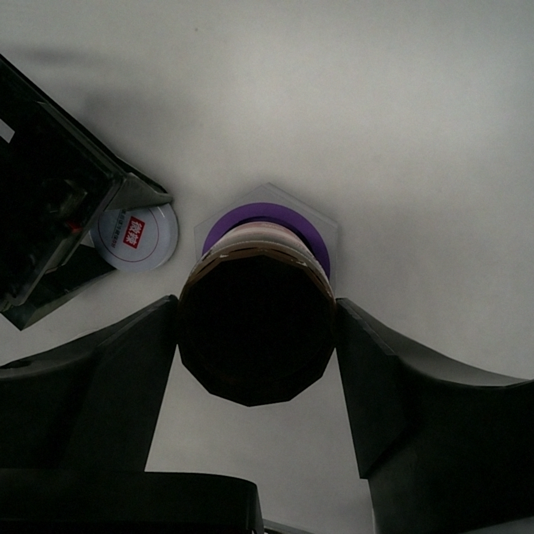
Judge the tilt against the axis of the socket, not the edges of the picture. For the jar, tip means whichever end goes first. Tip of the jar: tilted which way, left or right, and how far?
11° to the left

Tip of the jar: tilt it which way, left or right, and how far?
11° to the right

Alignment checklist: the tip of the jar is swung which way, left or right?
left

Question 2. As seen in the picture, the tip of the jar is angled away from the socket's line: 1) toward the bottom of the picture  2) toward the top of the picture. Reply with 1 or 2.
1

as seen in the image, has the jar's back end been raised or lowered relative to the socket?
it's been raised.
